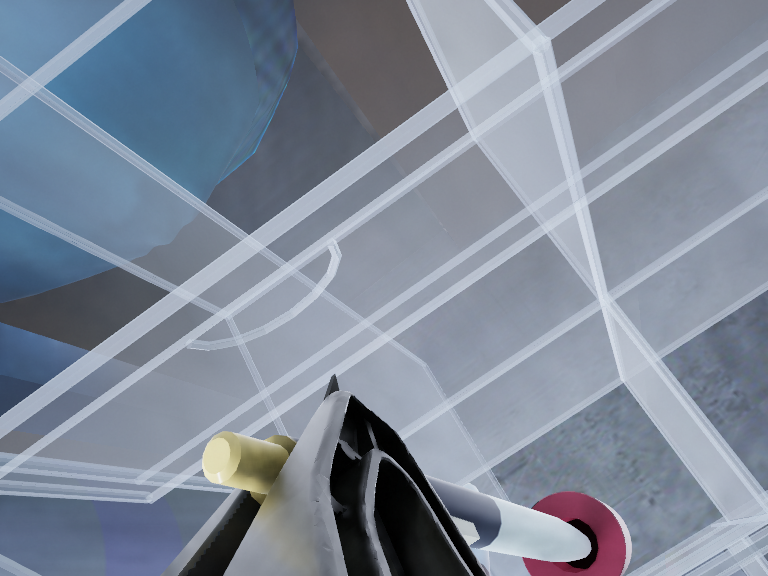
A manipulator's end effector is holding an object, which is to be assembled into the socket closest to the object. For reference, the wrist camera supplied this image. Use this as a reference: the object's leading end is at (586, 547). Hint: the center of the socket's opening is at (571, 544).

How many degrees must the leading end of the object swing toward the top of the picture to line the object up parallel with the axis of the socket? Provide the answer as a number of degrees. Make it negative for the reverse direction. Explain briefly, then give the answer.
Leading end at (586, 547)
50 mm back along its center line: (519, 530)
If it were straight, that would be at (564, 551)
The difference has a component of 21.2 px toward the top of the picture
At about 4.89 px/mm, that's 21.2 / 4.89 = 4.3 mm
Its rear end leans asin(4.3 / 50) = 5° that way, so its leading end points toward the bottom of the picture
So: 5
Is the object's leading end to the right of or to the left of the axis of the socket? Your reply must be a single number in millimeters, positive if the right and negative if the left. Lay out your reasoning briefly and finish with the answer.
Leading end at (586, 547), socket at (571, 544)
Gap along the axis ≈ 0.5 mm
Pushed straight in, it lands at (586, 547)
Its miss has a component of 15.4 px to the right
Scale that way ≈ 3.7 px/mm
Offset = 15.4 / 3.7 = 4.2 mm
So: 4.2
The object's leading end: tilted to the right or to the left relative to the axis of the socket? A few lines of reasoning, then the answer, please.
Leading end at (586, 547)
50 mm back along its center line: (519, 530)
If it were straight, that would be at (564, 551)
The difference has a component of 44.7 px to the left
At about 4.65 px/mm, that's 44.7 / 4.65 = 9.6 mm
Its rear end leans asin(9.6 / 50) = 11° that way, so its leading end points to the right
So: Right
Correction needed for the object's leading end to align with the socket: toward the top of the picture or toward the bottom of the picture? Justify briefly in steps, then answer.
Leading end at (586, 547), socket at (571, 544)
Gap along the axis ≈ 0.5 mm
Pushed straight in, it lands at (586, 547)
Its miss has a component of 3.0 px toward the bottom of the picture
Scale that way ≈ 3.85 px/mm
Offset = 3.0 / 3.85 = 0.8 mm
So: Up
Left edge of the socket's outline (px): (544, 544)
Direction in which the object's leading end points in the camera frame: [0.52, 0.36, 0.78]
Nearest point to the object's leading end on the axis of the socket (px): (571, 544)
